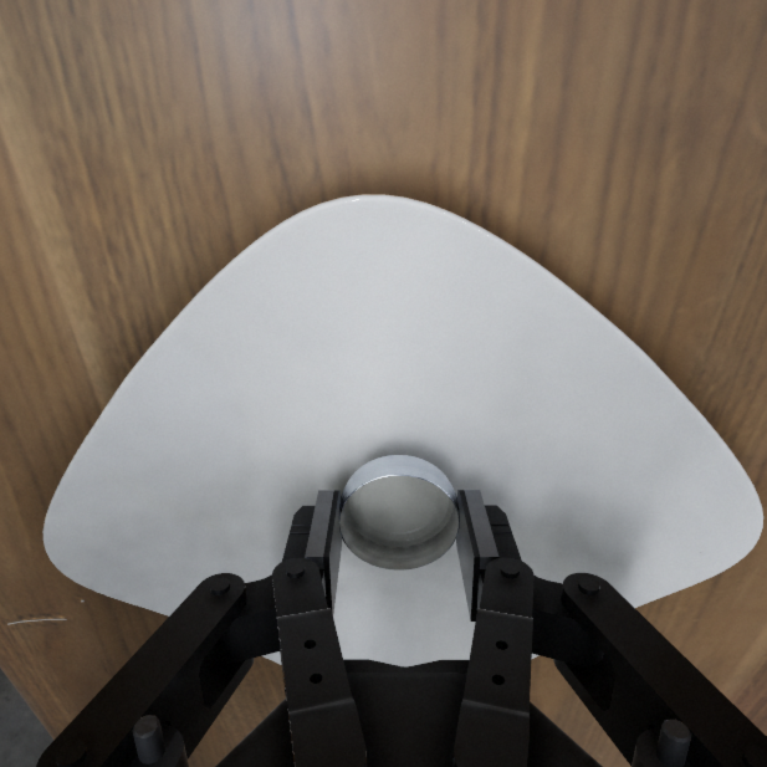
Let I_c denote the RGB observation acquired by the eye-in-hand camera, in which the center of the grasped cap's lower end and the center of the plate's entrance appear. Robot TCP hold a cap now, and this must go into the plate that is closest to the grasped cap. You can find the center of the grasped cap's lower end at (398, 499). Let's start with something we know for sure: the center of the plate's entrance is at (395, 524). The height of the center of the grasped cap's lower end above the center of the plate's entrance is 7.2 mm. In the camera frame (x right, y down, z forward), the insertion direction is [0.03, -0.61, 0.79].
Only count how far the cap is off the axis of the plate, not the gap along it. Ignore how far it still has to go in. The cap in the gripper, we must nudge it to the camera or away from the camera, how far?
Away from the camera, 20.9 mm.
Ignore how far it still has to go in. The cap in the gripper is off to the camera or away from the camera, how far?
To the camera, 20.9 mm.
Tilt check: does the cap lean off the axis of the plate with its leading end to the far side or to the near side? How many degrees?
Far side, 10°
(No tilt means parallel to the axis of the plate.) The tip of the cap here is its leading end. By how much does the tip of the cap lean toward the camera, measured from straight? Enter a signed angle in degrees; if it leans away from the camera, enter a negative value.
-10°
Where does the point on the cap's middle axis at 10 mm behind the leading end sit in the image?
(398, 518)
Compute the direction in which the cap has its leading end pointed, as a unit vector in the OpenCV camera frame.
[0.03, -0.47, 0.88]
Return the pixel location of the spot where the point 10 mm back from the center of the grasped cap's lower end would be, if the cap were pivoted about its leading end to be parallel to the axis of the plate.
(398, 522)
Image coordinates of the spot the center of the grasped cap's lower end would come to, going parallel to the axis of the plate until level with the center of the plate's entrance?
(398, 484)
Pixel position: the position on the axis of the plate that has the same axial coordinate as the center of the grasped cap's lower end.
(395, 539)
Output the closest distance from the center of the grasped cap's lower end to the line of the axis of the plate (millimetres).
20.9 mm
